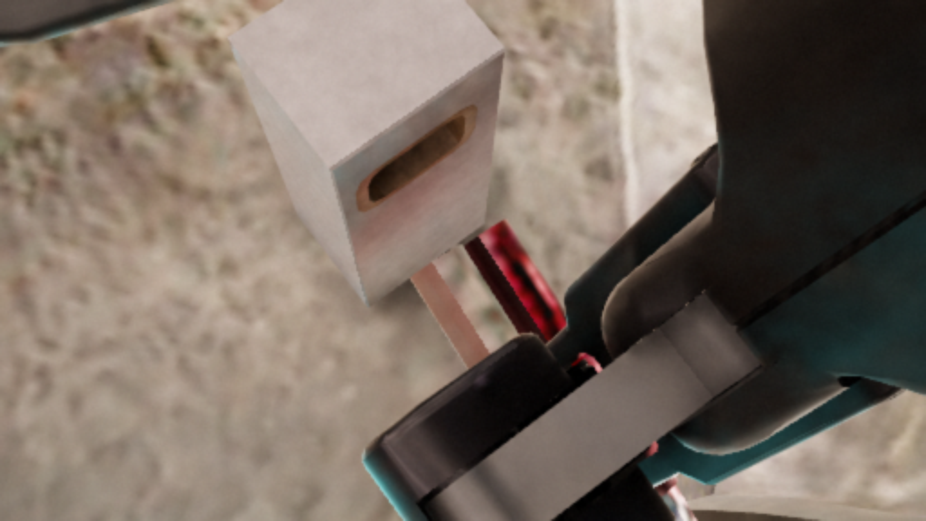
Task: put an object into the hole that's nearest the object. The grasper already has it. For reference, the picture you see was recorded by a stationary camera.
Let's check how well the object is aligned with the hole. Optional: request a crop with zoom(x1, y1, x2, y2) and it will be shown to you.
zoom(280, 0, 630, 350)
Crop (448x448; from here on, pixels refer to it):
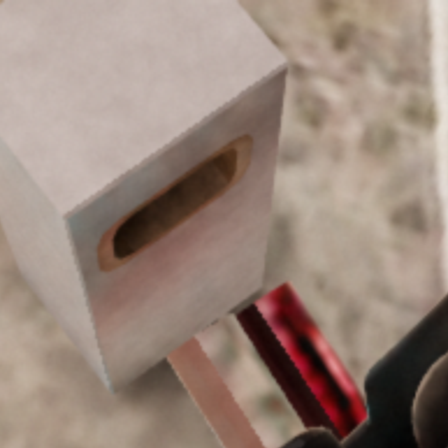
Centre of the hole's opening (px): (175, 205)
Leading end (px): (227, 317)
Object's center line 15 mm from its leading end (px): (278, 397)
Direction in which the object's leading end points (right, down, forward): [-0.54, -0.84, 0.03]
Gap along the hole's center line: 15.6 mm
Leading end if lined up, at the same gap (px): (238, 283)
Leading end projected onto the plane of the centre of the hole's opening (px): (168, 244)
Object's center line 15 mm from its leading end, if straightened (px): (285, 391)

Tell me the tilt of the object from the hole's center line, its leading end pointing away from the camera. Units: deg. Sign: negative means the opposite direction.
-10

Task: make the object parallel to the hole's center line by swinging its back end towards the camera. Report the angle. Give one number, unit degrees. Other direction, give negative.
+10

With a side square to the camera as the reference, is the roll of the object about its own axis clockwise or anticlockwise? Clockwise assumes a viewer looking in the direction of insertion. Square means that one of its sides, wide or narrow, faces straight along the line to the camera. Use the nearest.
Clockwise

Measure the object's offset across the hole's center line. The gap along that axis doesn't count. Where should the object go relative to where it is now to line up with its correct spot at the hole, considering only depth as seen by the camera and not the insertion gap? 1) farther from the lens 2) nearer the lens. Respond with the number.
2

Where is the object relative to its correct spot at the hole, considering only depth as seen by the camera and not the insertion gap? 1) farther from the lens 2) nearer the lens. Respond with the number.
1

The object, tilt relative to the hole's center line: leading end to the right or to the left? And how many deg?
Right, 6 deg

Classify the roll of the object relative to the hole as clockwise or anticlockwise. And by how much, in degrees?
Clockwise, 18 deg
